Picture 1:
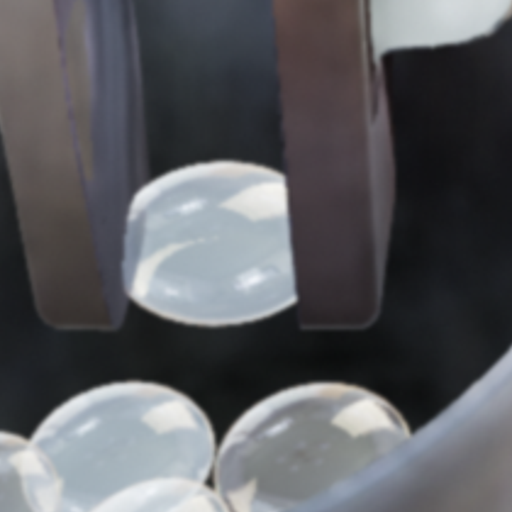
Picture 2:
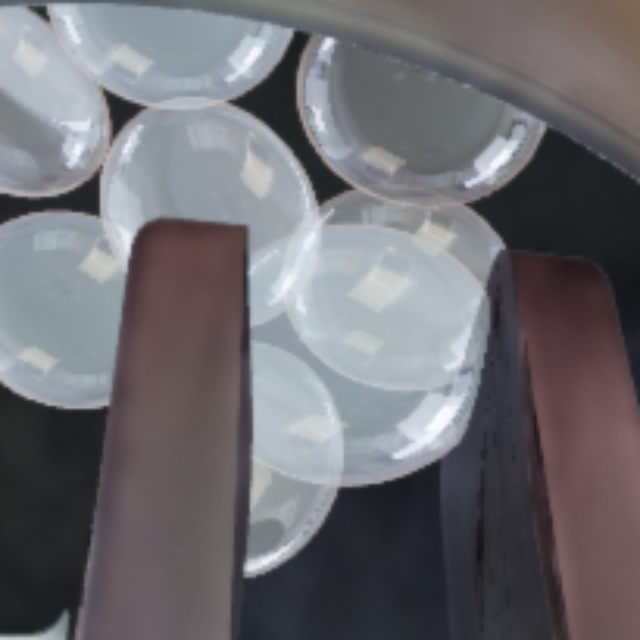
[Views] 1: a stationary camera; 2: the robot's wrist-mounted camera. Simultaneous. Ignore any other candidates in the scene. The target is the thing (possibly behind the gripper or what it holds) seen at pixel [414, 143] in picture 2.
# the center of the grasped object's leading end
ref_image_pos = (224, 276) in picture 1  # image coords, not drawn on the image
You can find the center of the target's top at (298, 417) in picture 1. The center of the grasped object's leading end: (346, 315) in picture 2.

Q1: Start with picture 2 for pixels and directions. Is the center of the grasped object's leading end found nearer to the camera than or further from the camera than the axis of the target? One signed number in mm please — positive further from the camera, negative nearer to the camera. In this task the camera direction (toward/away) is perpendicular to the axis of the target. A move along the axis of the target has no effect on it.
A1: +0.9
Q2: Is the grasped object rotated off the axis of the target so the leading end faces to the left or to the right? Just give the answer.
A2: Left
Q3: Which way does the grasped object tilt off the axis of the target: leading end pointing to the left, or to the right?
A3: Left
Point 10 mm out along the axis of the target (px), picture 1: (272, 332)
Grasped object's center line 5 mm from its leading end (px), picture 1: (219, 229)
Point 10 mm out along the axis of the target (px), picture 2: (398, 235)
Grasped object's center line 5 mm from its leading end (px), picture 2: (349, 373)
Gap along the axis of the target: 17.3 mm
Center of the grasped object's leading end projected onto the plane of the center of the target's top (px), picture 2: (379, 146)
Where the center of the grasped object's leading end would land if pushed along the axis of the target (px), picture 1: (272, 427)
